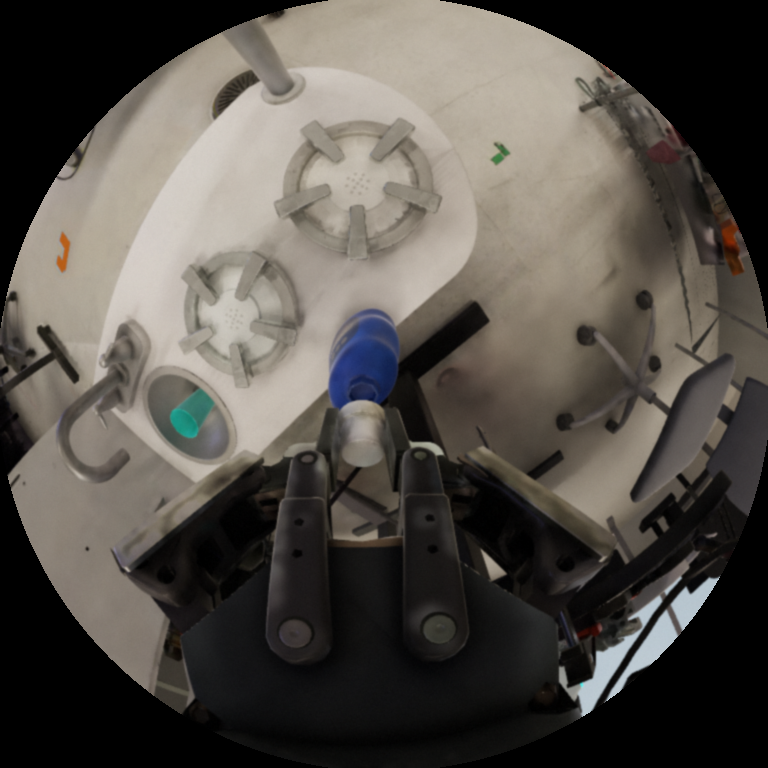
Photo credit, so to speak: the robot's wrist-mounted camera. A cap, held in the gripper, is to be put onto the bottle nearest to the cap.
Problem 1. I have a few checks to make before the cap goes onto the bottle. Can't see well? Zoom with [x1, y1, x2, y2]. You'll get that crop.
[270, 320, 410, 460]
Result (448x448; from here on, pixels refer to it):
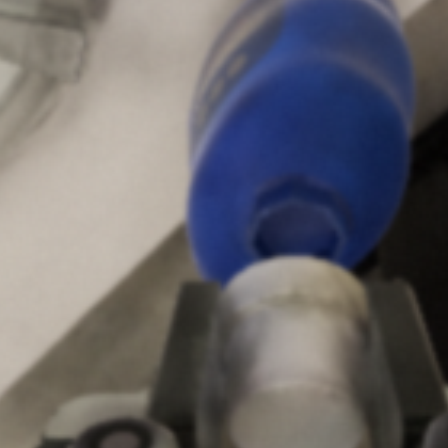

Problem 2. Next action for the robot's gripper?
Tilt the cap's tail end 7° closer to the camera, pivoting on its leading end. Shift the cap 5.7 mm farther from the camera. Then guide it straight on.

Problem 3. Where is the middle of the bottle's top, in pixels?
[296, 242]

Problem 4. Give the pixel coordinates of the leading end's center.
[294, 316]

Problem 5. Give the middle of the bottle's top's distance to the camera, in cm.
16.4 cm

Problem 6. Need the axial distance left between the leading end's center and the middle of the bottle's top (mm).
32.1

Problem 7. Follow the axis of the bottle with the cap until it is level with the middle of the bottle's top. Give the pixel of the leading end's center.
[296, 215]

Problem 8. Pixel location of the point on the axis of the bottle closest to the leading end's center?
[294, 345]

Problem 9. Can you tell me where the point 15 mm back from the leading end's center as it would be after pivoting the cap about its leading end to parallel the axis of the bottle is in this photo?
[294, 377]
